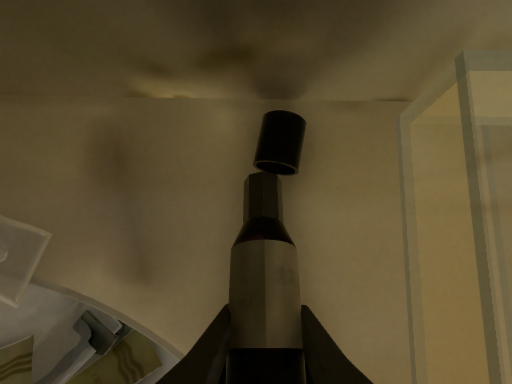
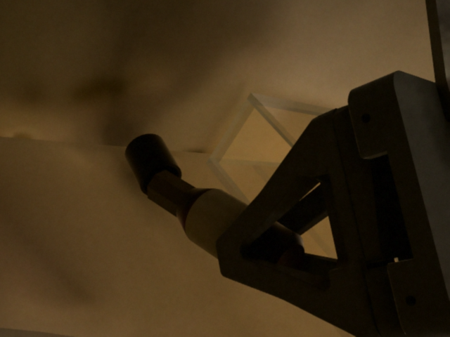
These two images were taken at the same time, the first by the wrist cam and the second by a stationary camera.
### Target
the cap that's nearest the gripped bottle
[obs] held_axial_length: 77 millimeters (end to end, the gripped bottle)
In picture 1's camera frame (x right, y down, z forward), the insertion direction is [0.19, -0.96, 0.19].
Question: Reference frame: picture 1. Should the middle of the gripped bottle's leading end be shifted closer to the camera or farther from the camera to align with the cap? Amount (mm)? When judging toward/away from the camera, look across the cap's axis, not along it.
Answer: farther, 2 mm

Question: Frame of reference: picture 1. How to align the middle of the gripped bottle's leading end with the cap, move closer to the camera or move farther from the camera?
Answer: farther

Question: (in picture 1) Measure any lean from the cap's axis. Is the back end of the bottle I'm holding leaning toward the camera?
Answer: Yes.

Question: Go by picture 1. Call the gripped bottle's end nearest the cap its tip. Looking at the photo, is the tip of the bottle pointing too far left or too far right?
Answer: It's pointing too far left.

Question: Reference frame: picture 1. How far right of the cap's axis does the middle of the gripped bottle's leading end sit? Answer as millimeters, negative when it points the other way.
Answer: -5

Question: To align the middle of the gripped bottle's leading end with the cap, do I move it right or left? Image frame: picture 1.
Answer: right
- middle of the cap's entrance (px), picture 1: (275, 168)
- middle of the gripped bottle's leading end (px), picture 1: (262, 181)
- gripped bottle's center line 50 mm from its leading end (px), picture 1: (264, 300)
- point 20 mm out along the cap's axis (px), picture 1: (267, 211)
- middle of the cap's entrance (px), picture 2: (161, 180)
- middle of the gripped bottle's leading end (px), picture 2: (160, 186)
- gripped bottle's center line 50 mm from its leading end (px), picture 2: (237, 234)
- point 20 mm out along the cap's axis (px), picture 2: (176, 208)
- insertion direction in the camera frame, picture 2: [-0.42, -0.64, 0.64]
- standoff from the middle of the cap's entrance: 8 mm
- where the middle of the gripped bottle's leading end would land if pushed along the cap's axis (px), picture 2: (155, 175)
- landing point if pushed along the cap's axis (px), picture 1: (265, 165)

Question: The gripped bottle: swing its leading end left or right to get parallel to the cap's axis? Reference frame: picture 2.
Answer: right

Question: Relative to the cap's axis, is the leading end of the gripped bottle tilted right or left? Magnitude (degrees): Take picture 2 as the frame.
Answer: left, 21.4°
